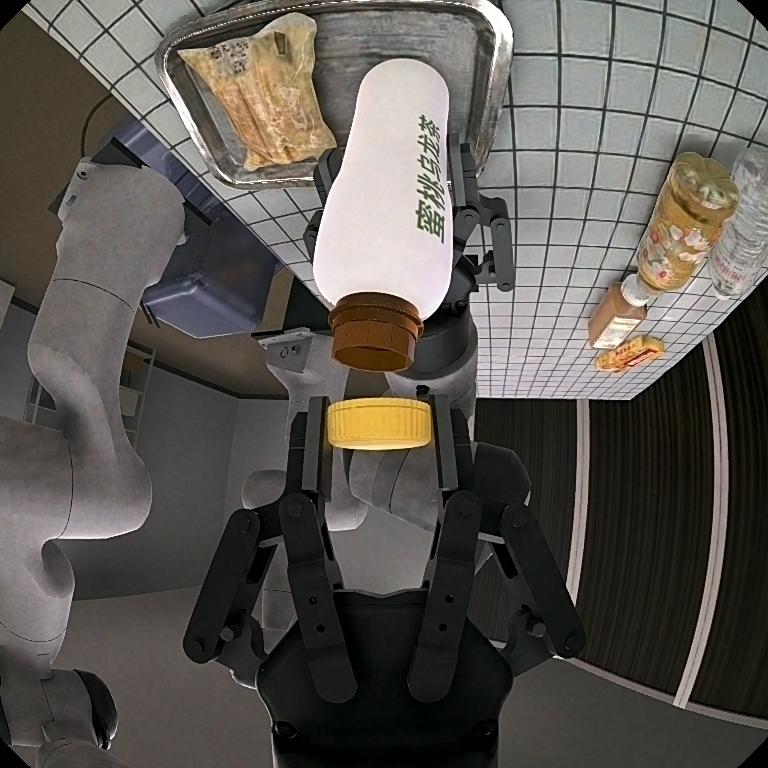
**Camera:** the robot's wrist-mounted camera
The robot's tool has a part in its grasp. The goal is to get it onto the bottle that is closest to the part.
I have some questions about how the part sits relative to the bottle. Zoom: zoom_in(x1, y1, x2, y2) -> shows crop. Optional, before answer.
zoom_in(290, 290, 500, 500)
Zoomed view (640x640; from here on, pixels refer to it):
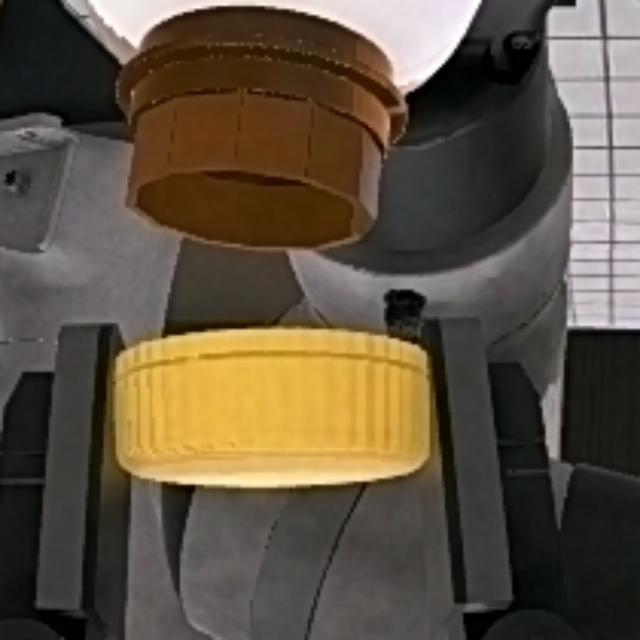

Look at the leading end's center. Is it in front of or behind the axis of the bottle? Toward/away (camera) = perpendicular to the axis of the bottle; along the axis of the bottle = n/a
in front

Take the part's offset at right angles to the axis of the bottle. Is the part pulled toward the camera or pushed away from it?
pulled

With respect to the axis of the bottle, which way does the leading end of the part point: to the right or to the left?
left

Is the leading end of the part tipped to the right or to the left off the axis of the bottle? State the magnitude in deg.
left, 6°
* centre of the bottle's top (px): (248, 213)
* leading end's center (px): (271, 363)
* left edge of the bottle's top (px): (123, 200)
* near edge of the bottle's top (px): (251, 168)
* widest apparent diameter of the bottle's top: 250 px
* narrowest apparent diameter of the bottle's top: 79 px
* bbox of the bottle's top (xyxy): [125, 166, 374, 251]
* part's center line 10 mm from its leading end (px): (272, 442)
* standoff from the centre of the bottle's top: 20.8 mm
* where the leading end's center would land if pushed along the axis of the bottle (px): (287, 207)
